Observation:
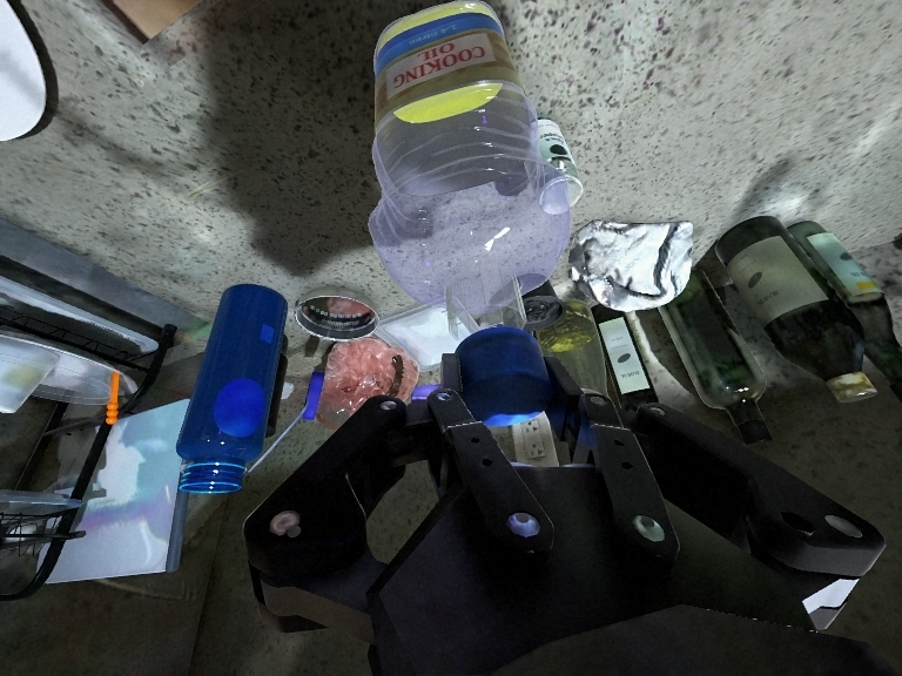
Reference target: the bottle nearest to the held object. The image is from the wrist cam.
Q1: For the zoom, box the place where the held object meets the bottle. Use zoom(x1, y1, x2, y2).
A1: zoom(400, 260, 600, 460)
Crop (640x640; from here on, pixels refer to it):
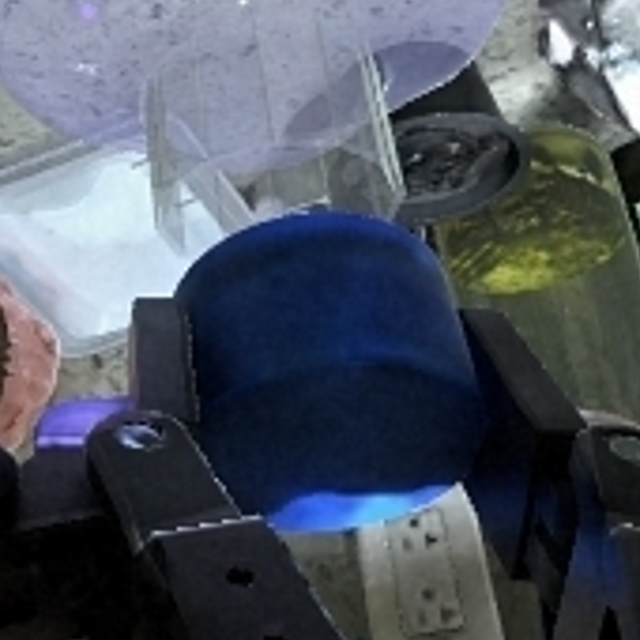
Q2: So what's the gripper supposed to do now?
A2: Swing the held object's back end 12° to the far side, pivoting on its leading end. Move the held object 0.002 m left and 0.013 m to the near side. Then guide it straight on.
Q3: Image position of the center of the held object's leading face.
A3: [306, 304]
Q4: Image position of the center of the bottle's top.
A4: [278, 212]
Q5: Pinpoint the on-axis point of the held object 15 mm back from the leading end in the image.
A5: [320, 386]
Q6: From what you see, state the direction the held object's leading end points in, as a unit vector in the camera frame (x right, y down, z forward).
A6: [-0.05, -0.74, 0.67]
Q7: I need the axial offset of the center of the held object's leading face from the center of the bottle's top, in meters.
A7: 0.009
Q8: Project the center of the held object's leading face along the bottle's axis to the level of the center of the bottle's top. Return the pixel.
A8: [298, 253]
